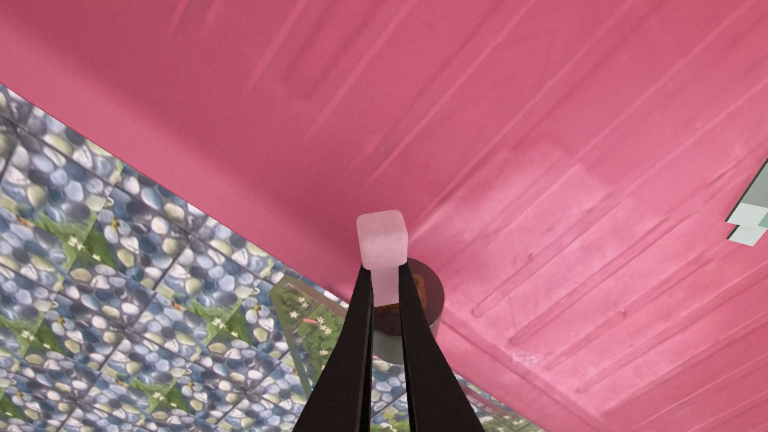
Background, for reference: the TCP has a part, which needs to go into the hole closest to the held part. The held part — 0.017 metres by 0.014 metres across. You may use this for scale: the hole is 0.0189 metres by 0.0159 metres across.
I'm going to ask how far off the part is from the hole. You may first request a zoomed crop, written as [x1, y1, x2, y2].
[330, 210, 460, 340]
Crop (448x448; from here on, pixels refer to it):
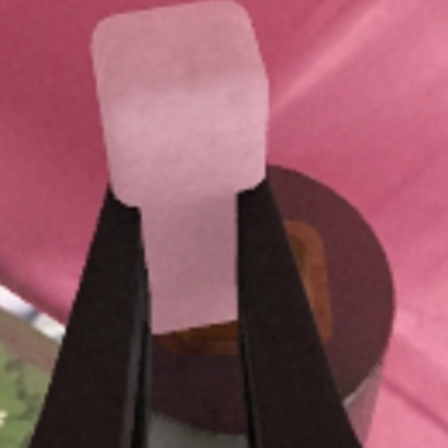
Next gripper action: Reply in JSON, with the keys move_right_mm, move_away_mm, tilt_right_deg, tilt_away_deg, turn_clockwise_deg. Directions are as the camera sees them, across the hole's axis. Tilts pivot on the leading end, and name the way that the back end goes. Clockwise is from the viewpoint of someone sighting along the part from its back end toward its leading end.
{"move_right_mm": 6.8, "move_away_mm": 0.6, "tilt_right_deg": 0, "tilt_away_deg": 0, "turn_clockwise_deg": 9}
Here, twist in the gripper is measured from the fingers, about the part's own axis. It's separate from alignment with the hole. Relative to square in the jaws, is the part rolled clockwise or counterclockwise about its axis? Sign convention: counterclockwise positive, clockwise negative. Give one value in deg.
9.3
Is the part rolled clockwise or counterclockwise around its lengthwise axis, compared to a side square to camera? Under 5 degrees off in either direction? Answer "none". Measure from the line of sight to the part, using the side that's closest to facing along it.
counterclockwise
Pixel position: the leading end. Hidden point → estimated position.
(191, 286)
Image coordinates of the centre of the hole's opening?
(241, 285)
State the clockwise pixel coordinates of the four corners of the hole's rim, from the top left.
(171, 236), (305, 232), (316, 338), (172, 342)
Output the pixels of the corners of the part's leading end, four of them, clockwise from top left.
(125, 254), (239, 234), (260, 320), (139, 342)
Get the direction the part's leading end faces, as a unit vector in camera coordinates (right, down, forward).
[0.03, 0.67, 0.74]
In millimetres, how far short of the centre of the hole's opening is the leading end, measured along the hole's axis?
1 mm
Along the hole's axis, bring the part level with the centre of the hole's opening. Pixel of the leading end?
(191, 291)
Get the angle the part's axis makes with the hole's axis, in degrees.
0.4 degrees
